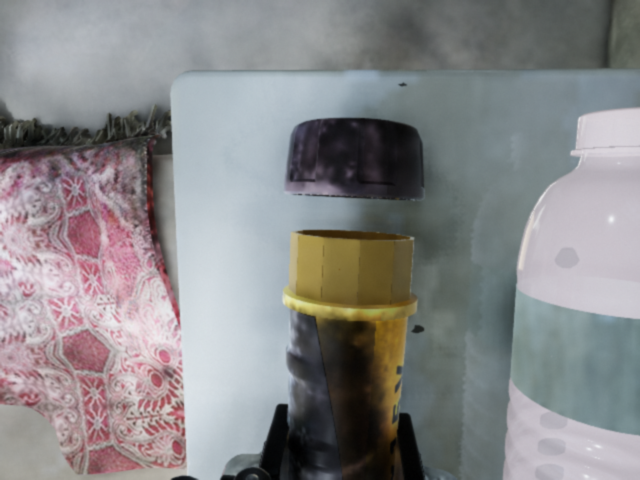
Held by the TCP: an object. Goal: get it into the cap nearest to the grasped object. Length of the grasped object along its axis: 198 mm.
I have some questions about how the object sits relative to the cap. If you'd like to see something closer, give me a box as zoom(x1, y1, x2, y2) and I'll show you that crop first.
zoom(30, 90, 420, 480)
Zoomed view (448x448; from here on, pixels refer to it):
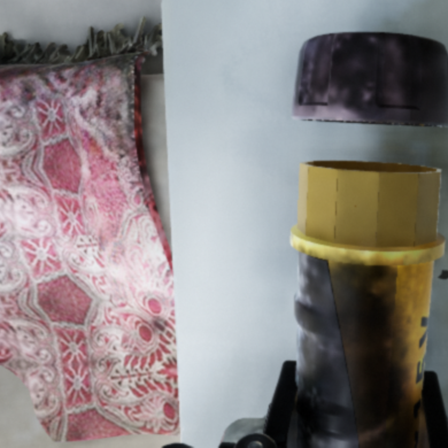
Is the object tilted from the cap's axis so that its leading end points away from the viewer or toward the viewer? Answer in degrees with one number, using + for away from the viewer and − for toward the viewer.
0
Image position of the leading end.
(370, 165)
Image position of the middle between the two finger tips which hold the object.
(358, 385)
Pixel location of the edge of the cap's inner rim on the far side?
(371, 123)
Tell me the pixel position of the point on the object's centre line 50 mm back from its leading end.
(362, 315)
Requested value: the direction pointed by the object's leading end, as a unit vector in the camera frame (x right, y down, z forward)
[0.05, -0.99, -0.09]
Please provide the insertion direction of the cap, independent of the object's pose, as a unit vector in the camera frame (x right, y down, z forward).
[0.05, -0.99, -0.09]
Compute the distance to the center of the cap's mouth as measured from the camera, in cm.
16.2 cm
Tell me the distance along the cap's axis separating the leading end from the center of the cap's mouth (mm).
13.8 mm
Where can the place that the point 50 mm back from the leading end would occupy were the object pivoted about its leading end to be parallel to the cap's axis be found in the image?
(362, 315)
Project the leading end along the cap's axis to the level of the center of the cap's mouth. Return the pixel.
(373, 123)
